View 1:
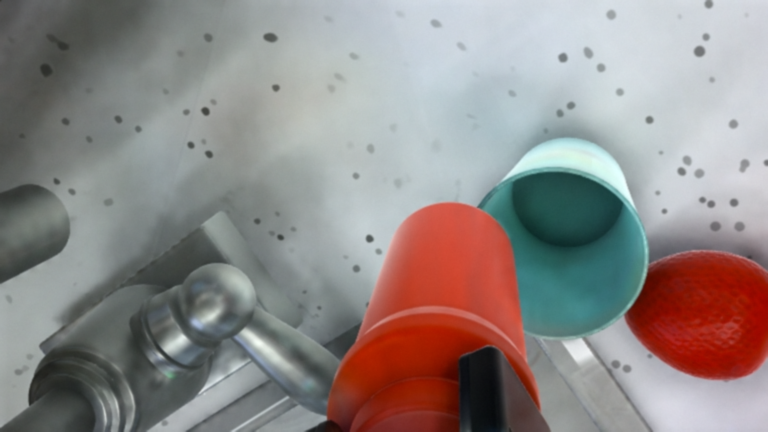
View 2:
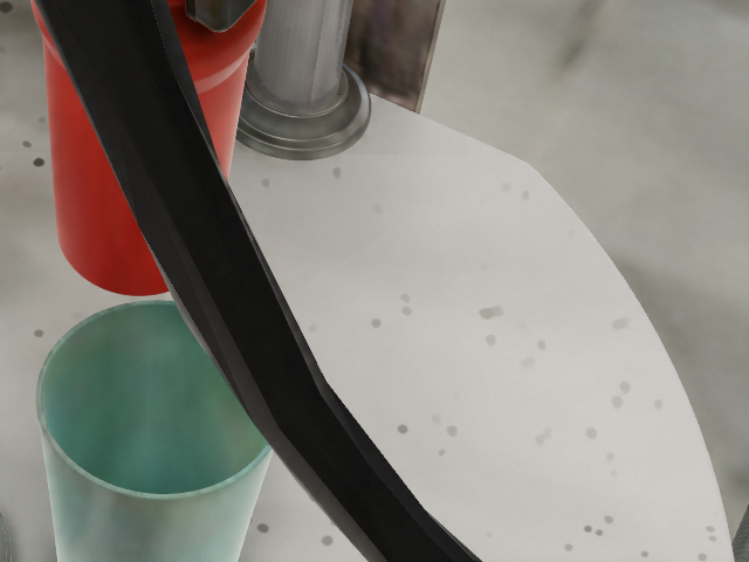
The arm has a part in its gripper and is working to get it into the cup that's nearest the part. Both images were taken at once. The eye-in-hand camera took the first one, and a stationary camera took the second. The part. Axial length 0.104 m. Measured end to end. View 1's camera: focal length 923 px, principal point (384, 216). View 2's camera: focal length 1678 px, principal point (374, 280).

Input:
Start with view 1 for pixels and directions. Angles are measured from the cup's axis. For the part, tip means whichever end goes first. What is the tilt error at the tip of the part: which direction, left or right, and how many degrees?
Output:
Left, 8.4°
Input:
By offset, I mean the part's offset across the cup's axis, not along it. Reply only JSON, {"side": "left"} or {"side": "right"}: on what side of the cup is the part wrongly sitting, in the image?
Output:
{"side": "left"}
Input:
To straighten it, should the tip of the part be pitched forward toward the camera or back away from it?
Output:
The tip should be pitched back away from the camera.
